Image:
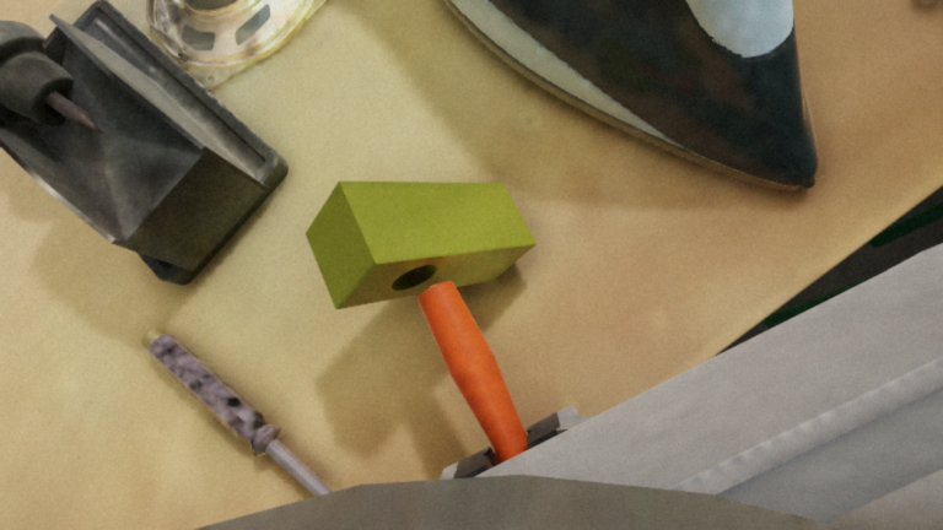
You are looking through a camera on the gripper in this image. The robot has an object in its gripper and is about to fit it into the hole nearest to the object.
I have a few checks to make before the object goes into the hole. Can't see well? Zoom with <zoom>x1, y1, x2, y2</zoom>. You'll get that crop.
<zoom>330, 230, 570, 470</zoom>
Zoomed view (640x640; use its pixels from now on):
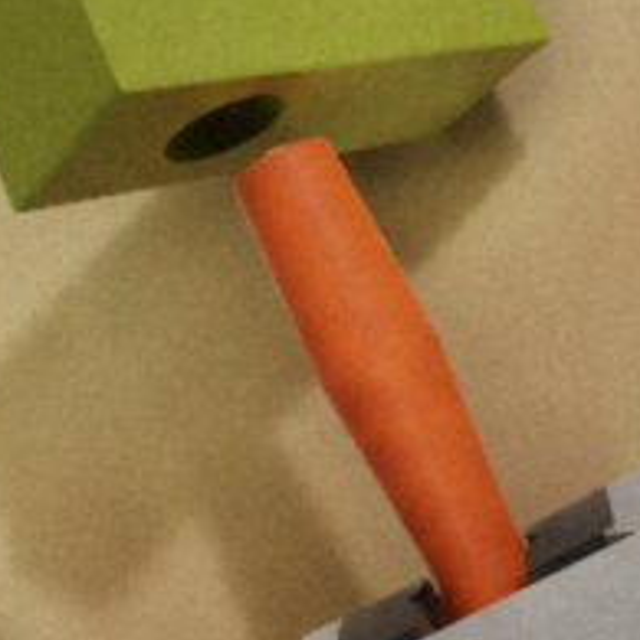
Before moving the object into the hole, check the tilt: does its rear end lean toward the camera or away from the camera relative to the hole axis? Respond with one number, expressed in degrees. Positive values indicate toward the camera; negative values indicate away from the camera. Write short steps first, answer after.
If it were straight, the object would be seen about 72° from end-on
It's seen about 76° from end-on
Its rear end leans 76 - 72 = 4° away from the camera, so its leading end points toward the camera
Final answer: -4
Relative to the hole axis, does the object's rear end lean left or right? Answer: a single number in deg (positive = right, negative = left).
1
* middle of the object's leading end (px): (273, 148)
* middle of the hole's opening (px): (225, 128)
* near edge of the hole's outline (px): (215, 108)
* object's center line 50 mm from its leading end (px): (480, 562)
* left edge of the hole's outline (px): (164, 157)
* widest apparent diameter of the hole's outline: 133 px
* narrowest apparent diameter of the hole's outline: 43 px
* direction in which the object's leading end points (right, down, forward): [-0.45, -0.86, 0.25]
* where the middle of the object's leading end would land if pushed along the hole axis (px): (256, 113)
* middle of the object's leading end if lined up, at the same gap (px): (241, 163)
